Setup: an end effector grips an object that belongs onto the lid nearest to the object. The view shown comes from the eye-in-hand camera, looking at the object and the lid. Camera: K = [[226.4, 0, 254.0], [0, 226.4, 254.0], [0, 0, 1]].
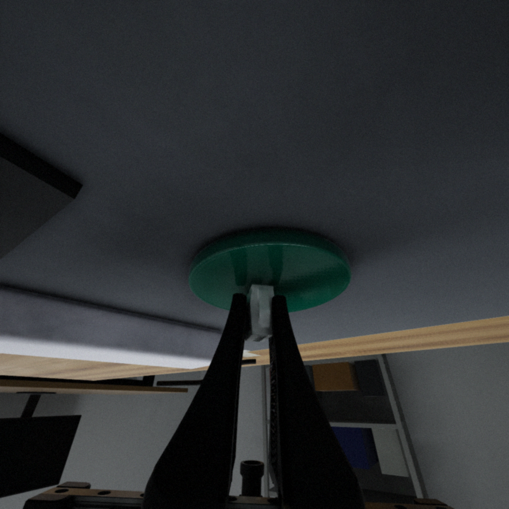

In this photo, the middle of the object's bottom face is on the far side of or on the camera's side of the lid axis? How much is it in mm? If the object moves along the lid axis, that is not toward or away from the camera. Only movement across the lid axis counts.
far side, 0.5 mm

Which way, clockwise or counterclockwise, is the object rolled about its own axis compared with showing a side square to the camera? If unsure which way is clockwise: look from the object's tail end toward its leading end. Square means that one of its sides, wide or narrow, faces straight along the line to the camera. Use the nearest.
clockwise

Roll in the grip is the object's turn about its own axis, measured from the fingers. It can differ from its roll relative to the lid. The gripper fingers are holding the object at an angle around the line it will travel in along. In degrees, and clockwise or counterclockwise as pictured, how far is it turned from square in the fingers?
9 degrees, clockwise

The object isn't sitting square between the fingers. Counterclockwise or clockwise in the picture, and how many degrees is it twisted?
Clockwise, 9°

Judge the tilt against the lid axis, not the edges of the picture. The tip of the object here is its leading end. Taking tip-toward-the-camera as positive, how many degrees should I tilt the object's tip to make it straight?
-5 degrees

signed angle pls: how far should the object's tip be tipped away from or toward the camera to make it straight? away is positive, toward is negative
+5°

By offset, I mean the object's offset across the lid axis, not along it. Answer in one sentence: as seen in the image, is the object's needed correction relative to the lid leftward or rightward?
Its needed correction is rightward.

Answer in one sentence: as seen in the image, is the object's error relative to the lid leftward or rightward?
Its error is leftward.
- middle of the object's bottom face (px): (258,292)
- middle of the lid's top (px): (268,289)
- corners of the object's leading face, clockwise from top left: (252,284), (273,285), (263,299), (245,298)
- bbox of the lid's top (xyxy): [188, 242, 351, 314]
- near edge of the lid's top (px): (269,242)
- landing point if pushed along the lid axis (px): (258,289)
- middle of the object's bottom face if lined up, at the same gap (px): (268,291)
